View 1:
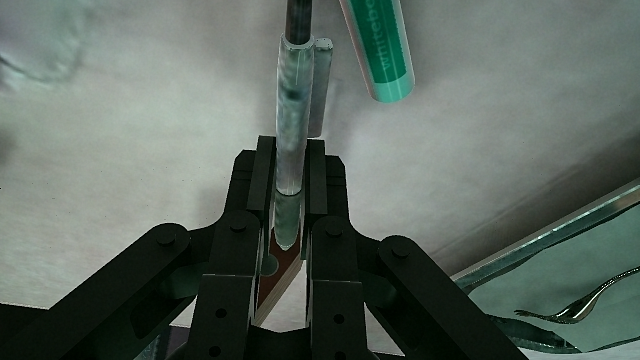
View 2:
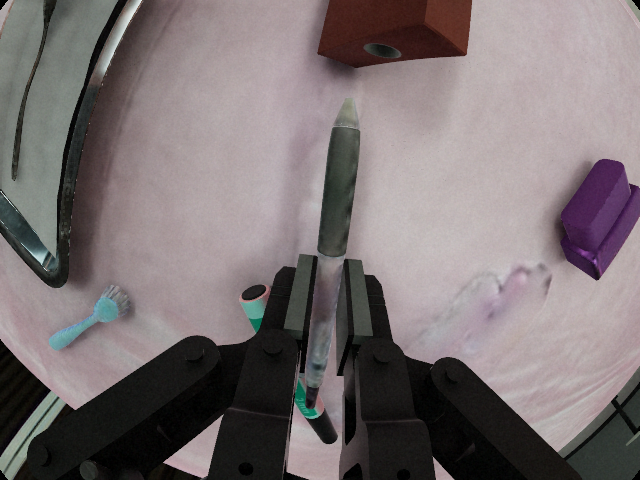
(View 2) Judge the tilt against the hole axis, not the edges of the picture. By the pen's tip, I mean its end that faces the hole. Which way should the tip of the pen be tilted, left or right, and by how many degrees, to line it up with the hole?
Right, 5 degrees
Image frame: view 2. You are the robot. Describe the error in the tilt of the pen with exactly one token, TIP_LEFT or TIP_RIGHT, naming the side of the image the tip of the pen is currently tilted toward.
TIP_LEFT
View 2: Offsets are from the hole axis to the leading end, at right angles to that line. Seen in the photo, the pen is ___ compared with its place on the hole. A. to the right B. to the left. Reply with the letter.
B
